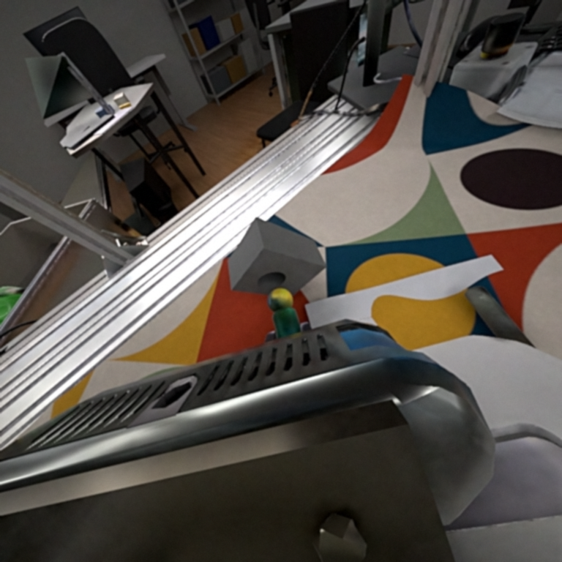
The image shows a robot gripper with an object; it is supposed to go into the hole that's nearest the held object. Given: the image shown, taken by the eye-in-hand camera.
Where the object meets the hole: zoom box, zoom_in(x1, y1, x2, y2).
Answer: zoom_in(240, 260, 340, 360)
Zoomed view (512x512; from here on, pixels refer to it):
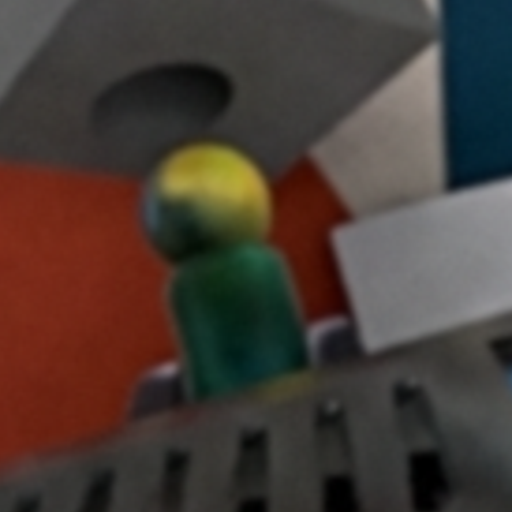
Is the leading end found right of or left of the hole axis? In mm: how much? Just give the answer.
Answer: Right, 3 mm
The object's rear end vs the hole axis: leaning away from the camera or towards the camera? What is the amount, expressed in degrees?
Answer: Away, 14 degrees
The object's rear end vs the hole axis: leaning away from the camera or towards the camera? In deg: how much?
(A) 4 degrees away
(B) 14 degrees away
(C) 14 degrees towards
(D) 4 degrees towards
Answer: B
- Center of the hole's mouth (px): (161, 107)
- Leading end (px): (186, 151)
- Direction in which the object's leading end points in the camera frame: [-0.28, -0.91, 0.31]
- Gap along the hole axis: 11 mm
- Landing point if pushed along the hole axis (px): (174, 105)
